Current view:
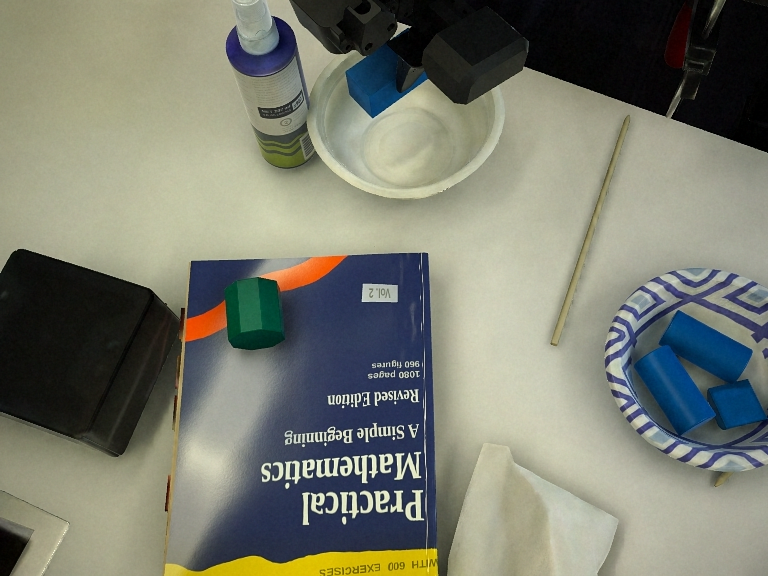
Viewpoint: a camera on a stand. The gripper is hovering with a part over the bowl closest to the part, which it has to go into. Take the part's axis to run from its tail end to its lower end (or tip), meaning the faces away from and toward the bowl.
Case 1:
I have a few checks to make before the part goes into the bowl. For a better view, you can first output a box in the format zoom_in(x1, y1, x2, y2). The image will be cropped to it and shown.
zoom_in(240, 10, 570, 340)
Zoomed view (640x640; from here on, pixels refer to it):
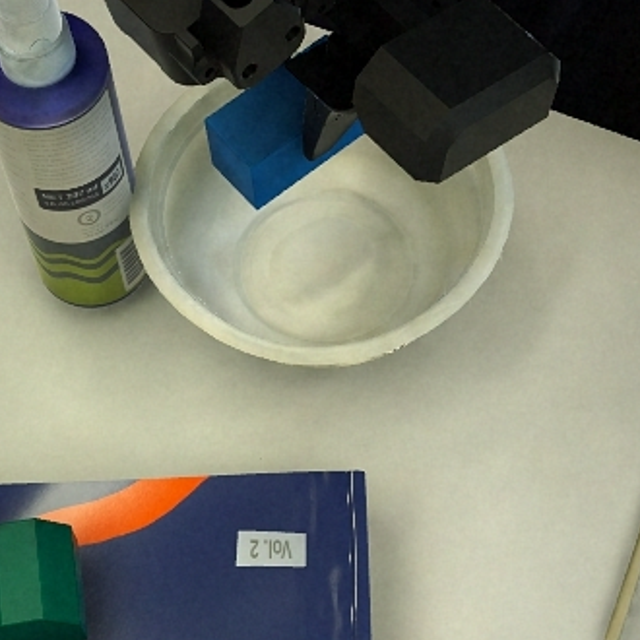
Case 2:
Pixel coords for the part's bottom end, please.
(293, 145)
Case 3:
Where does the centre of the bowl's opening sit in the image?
(319, 195)
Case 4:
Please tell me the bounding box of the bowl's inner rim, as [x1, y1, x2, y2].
[149, 57, 491, 344]
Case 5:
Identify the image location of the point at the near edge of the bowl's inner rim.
(330, 345)
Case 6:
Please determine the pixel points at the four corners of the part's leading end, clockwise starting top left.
(211, 164), (329, 81), (375, 126), (257, 211)
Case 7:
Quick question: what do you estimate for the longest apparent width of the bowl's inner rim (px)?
342
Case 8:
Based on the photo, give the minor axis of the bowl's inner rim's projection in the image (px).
287
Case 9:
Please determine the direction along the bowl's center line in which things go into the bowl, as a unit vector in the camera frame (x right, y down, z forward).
[0.06, 0.39, 0.92]
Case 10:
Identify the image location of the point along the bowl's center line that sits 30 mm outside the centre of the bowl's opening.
(316, 151)
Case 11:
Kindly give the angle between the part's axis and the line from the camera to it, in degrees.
35
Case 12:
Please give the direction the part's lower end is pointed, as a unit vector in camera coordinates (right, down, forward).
[0.07, 0.37, 0.92]
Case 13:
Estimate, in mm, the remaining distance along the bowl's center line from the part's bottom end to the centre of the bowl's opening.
25 mm
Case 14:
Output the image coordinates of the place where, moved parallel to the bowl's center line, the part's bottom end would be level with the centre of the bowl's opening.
(296, 181)
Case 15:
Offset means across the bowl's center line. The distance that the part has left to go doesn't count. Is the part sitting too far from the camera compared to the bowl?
Yes
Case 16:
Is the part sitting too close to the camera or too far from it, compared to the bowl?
Too far
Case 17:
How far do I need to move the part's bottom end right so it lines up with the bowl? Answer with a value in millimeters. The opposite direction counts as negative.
9
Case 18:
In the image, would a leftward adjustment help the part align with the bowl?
No
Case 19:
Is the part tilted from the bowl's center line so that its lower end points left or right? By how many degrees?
1° right
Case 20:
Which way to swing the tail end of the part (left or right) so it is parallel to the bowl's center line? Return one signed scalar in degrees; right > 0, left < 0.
1
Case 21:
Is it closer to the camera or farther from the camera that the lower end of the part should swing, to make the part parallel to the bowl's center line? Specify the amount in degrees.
1° closer
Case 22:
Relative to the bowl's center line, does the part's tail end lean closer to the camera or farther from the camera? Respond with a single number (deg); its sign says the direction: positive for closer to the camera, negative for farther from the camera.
1
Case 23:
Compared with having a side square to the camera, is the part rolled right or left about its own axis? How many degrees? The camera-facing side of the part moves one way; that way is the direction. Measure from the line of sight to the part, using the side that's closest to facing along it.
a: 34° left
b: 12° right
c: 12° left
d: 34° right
d
